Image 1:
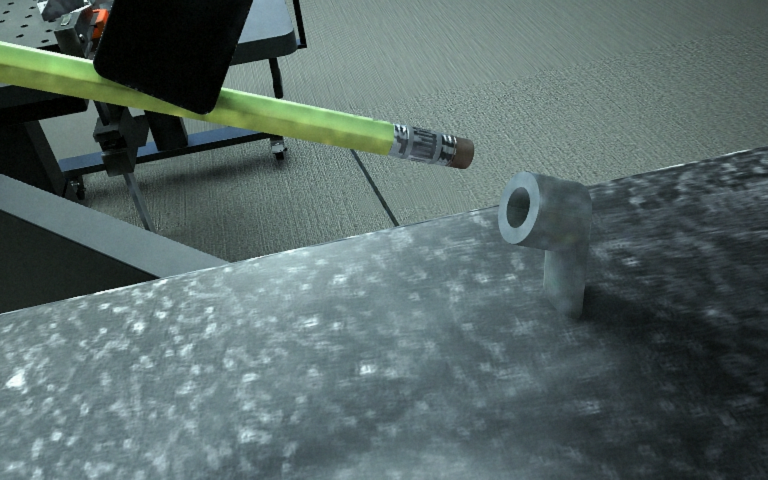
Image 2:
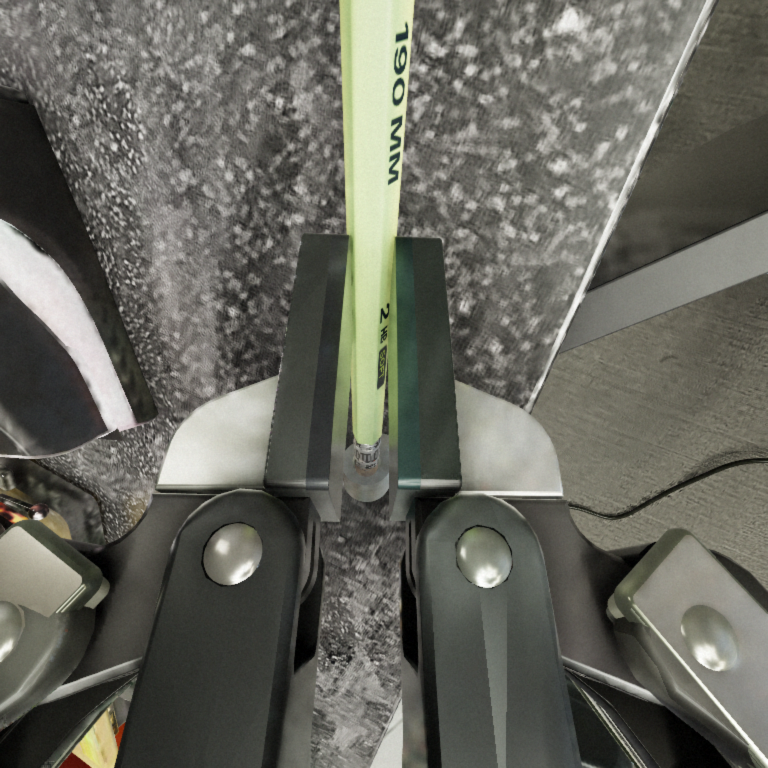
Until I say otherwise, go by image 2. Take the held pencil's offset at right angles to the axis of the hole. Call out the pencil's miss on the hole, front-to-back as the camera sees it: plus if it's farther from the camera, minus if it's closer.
-9.5 mm
